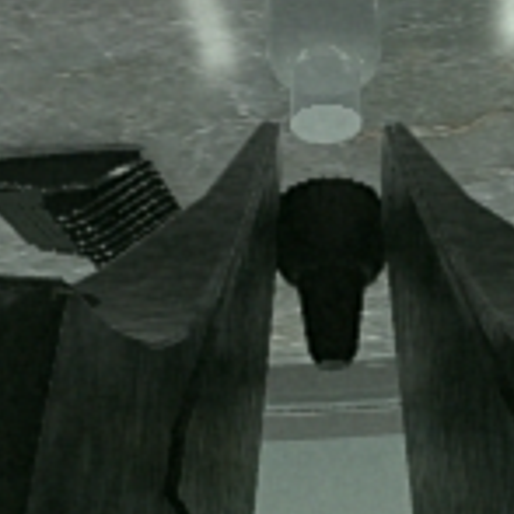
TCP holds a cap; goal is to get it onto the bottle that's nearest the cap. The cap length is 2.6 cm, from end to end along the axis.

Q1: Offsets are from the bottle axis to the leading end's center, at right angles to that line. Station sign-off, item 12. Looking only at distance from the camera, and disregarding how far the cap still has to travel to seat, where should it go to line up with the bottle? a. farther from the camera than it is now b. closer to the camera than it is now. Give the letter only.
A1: a

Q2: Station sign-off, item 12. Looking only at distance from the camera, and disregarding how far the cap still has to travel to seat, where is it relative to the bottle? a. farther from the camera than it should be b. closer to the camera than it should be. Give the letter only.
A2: b
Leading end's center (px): (329, 201)
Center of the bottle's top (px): (325, 124)
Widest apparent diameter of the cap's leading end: 104 px
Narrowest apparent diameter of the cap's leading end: 49 px
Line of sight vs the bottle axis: 57°
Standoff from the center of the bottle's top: 18 mm
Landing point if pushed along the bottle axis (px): (326, 99)
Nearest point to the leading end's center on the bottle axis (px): (327, 224)
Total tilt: 0°
